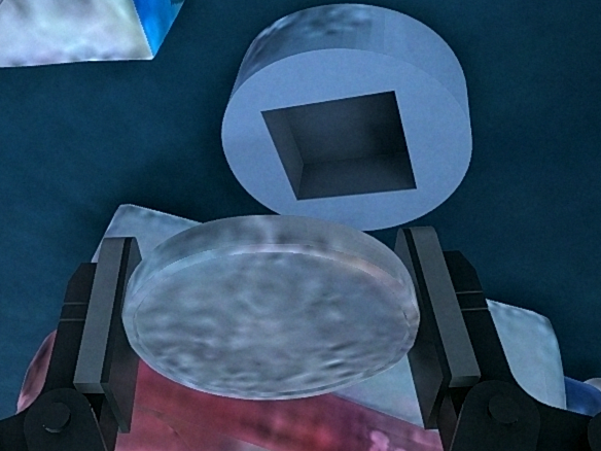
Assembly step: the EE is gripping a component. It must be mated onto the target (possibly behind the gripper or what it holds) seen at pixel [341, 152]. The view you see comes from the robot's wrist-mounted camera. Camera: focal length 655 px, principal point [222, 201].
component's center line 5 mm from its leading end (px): [270, 326]
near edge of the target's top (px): [361, 48]
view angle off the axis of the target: 43°
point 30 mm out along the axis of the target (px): [328, 249]
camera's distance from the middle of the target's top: 16.1 cm
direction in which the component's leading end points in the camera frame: [0.02, -0.74, 0.67]
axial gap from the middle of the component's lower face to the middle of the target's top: 40.7 mm
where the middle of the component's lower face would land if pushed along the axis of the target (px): [295, 171]
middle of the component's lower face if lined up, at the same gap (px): [323, 290]

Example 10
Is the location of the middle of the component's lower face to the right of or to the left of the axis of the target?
left

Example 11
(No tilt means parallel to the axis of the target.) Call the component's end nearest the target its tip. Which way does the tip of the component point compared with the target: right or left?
Left

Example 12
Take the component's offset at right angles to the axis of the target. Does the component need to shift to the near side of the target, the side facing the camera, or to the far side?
near

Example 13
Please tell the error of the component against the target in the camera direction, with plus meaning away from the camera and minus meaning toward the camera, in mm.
+9.1 mm

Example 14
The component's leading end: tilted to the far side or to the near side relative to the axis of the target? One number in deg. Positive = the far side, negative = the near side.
1

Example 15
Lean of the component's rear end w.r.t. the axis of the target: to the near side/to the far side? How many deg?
near side, 1°
